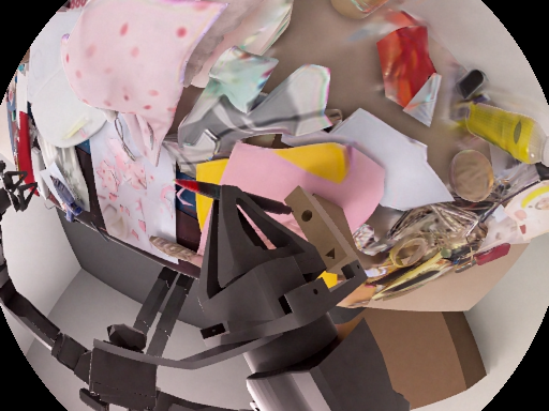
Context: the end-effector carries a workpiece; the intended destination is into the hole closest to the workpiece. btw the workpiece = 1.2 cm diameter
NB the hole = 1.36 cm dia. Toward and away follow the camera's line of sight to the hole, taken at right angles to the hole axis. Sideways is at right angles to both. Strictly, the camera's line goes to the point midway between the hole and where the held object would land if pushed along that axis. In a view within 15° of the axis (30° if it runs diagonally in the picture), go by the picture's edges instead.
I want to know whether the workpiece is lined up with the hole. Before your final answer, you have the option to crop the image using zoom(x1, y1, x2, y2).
zoom(220, 160, 330, 270)
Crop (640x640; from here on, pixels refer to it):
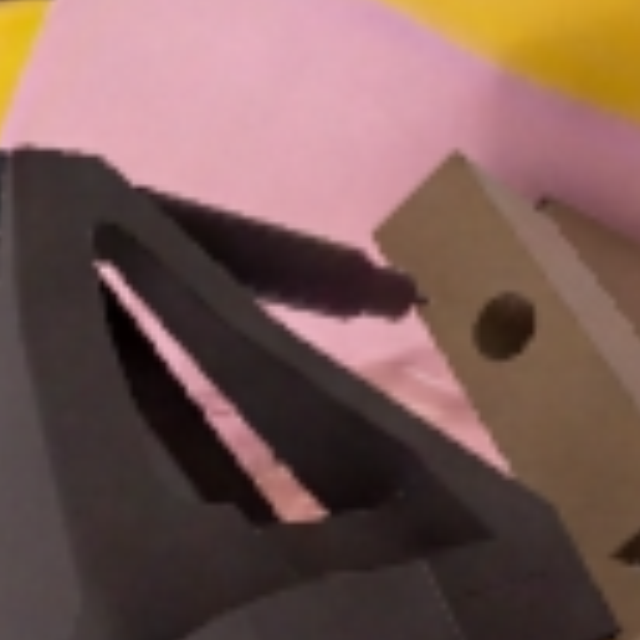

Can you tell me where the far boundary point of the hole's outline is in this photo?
[479, 313]

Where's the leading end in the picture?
[427, 303]

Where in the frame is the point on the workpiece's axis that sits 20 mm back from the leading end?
[339, 281]

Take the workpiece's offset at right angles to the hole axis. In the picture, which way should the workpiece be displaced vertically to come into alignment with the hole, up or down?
Up

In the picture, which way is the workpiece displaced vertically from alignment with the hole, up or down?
Down

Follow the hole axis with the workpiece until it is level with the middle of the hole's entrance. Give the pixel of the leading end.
[498, 342]

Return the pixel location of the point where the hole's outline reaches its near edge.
[530, 341]

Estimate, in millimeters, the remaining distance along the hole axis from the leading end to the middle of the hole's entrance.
22.3 mm

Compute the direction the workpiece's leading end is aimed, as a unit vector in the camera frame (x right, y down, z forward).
[0.76, 0.20, 0.62]

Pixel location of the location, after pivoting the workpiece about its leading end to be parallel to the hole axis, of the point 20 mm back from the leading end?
[352, 263]

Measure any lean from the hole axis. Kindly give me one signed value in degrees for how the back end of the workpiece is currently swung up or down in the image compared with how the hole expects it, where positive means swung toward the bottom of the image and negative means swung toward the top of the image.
+10°

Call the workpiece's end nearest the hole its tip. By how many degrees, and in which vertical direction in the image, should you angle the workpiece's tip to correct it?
10° down

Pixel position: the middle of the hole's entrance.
[504, 326]
